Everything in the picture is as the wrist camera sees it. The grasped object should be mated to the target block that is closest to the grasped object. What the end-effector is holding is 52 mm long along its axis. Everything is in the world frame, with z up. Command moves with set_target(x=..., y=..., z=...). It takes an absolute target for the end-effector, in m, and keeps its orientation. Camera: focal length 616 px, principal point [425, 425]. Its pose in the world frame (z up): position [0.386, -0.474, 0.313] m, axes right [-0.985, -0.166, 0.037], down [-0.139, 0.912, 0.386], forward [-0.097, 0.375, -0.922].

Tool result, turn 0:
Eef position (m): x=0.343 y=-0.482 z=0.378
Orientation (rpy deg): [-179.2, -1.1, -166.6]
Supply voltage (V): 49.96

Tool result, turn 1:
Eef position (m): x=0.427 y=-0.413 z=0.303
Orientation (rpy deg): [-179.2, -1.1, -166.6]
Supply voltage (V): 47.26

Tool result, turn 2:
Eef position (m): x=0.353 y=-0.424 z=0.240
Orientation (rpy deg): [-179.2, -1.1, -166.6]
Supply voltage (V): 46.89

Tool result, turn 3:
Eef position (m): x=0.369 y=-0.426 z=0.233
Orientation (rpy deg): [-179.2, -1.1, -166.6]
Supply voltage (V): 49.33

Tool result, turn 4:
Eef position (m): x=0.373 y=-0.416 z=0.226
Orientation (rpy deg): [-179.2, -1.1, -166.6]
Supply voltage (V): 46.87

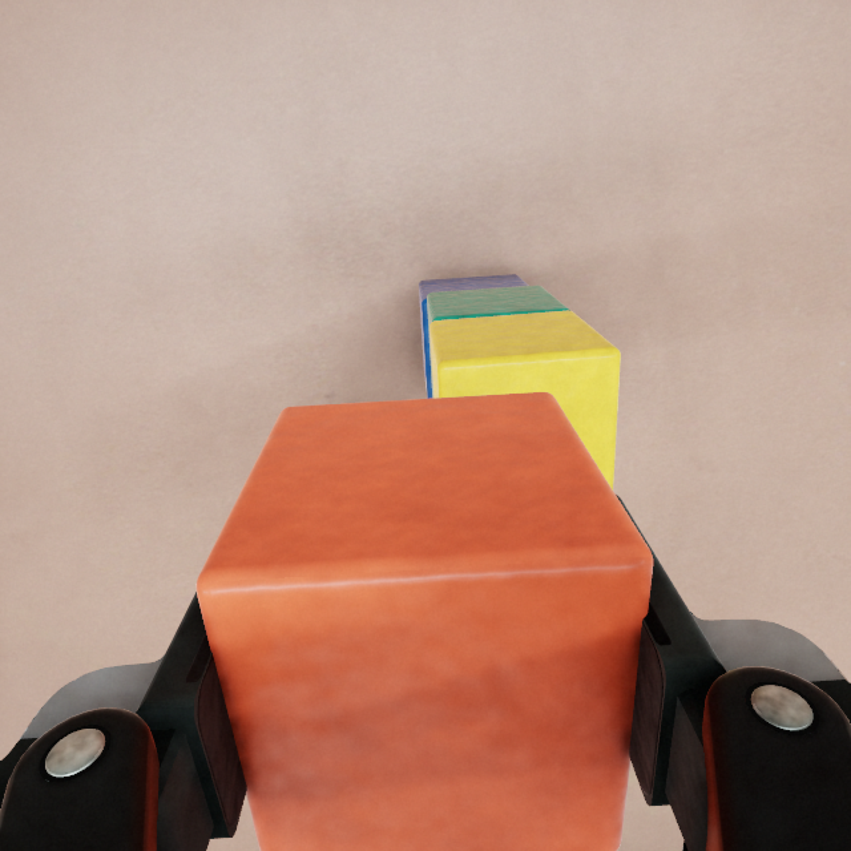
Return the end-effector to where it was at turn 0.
set_target(x=0.343, y=-0.482, z=0.378)
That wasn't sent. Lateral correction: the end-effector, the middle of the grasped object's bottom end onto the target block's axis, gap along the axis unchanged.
set_target(x=0.340, y=-0.414, z=0.226)
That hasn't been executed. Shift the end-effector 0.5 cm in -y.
set_target(x=0.373, y=-0.421, z=0.226)
